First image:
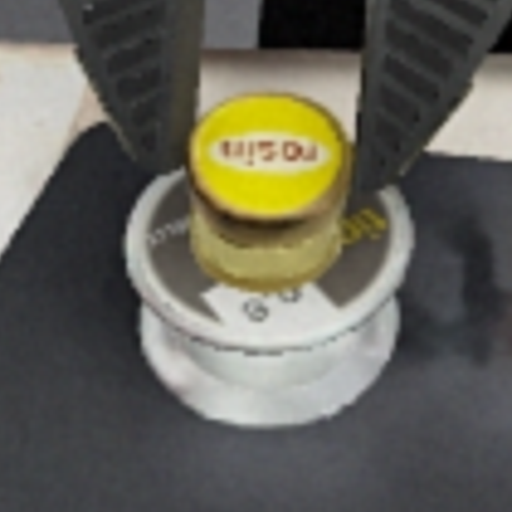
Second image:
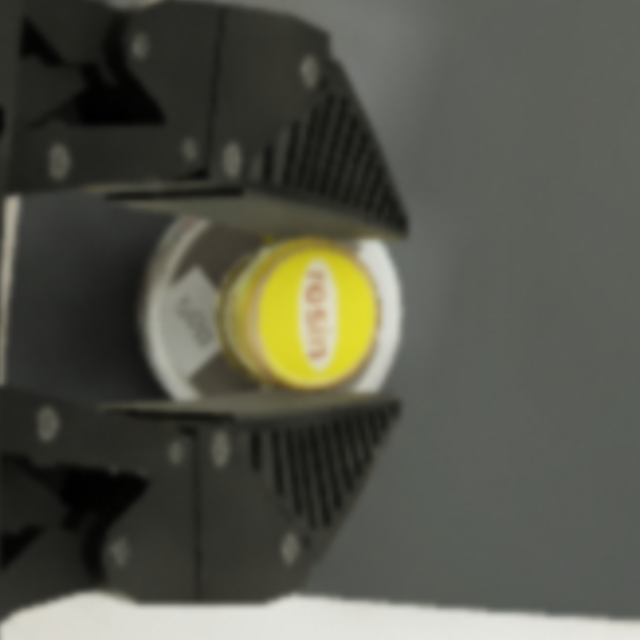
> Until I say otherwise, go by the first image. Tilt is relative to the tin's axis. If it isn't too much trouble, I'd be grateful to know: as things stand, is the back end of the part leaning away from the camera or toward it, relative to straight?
Toward
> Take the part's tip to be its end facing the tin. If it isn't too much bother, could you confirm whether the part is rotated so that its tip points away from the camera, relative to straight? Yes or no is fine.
Yes
